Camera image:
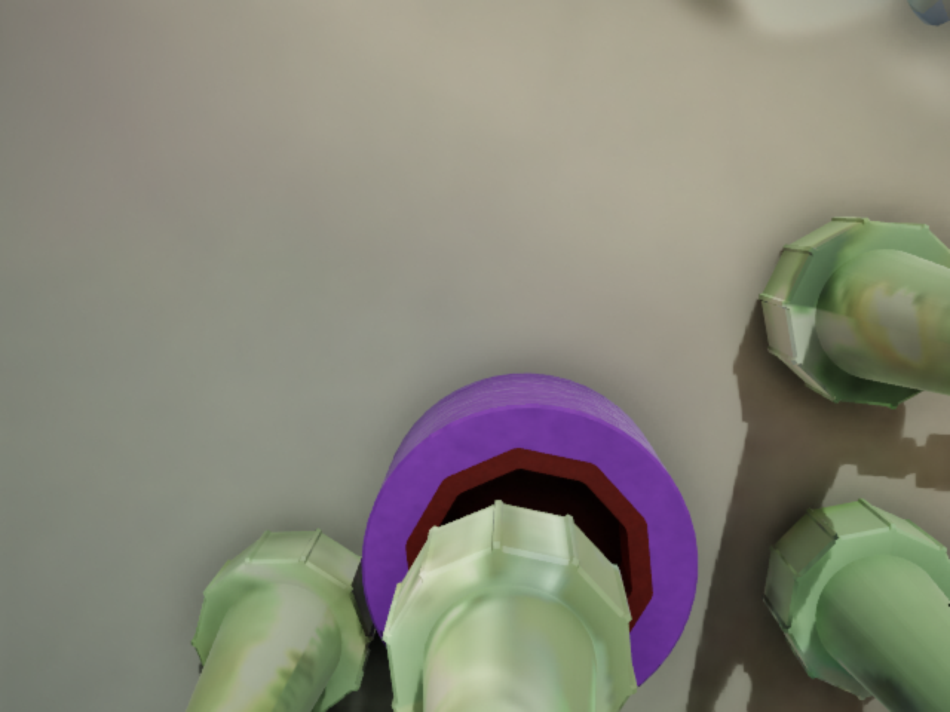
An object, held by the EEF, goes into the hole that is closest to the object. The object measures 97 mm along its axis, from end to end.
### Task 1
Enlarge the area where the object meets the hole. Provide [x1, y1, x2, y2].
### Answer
[270, 232, 750, 712]
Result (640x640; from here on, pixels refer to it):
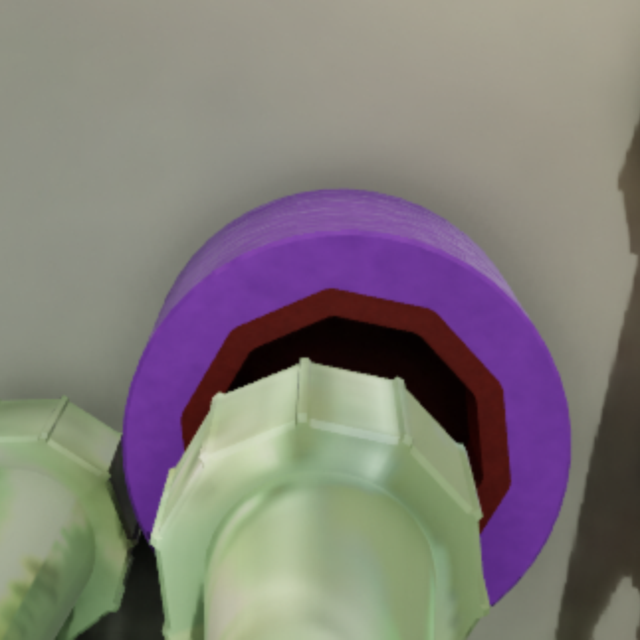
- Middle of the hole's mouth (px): (345, 451)
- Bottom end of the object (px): (320, 502)
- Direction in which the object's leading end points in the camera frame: [0.04, -0.20, 0.98]
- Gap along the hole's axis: 18.6 mm
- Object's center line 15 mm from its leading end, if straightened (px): (322, 568)
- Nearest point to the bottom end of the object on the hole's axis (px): (351, 516)
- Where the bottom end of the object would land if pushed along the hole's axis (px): (318, 438)
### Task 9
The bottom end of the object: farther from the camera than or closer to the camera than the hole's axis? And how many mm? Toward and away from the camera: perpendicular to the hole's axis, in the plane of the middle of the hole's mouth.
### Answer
1.7 mm closer
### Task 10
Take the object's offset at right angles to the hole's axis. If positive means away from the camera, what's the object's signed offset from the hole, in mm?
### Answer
-1.7 mm
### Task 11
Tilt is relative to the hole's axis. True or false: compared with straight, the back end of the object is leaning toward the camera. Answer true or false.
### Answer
false
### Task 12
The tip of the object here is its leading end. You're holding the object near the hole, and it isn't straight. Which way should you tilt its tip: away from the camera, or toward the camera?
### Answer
away
